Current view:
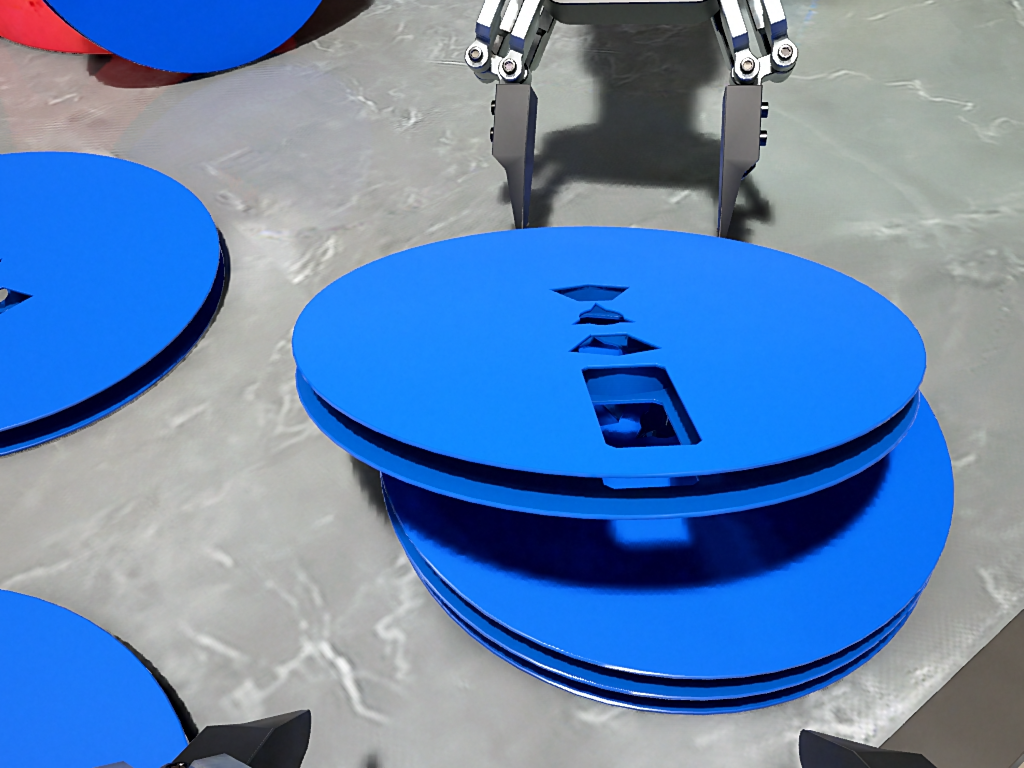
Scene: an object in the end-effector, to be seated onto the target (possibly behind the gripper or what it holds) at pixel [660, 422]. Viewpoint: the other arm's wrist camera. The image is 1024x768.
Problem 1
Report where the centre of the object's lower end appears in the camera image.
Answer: (600, 352)
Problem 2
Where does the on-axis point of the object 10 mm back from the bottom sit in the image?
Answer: (601, 321)
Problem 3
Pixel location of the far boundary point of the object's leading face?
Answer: (627, 257)
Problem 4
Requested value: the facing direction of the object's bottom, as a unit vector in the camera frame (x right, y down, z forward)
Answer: [0.01, 0.90, 0.44]
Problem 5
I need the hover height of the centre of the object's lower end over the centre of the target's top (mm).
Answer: 28
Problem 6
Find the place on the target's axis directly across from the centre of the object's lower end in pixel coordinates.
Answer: (672, 357)
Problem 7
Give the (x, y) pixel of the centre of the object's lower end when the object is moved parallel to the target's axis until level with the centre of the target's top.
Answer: (593, 417)
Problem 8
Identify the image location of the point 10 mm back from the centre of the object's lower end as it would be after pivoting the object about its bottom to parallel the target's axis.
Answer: (603, 327)
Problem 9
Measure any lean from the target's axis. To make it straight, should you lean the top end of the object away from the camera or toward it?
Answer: toward
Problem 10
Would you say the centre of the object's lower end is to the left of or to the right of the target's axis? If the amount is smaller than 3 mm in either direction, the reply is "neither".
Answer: Left
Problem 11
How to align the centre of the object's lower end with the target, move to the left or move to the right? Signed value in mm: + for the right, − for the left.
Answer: 21
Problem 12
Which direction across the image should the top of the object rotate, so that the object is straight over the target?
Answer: Right
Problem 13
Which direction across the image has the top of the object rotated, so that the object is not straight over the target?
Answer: Left
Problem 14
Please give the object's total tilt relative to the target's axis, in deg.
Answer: 18.1
